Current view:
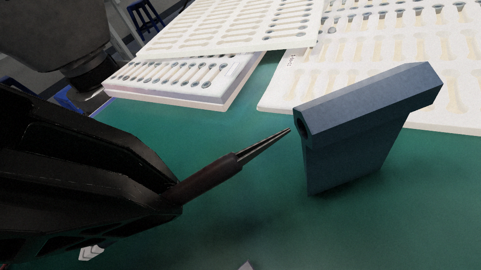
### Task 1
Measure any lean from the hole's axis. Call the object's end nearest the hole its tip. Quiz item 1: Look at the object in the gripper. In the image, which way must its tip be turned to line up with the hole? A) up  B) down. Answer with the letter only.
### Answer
B
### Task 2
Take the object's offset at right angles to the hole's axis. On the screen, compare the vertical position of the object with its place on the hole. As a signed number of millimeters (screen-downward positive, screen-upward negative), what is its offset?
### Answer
-1.6 mm
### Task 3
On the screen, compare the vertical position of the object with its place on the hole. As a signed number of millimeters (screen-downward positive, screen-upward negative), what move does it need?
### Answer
+1.6 mm
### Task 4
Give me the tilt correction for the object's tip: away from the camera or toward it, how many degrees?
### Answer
Away from the camera, 11°
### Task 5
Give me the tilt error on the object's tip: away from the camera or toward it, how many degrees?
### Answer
Toward the camera, 11°
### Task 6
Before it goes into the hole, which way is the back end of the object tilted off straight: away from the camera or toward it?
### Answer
The back end is tilted 11° away from the camera.
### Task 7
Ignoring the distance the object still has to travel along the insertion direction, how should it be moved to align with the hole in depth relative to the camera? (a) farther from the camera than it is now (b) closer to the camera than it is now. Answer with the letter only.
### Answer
a
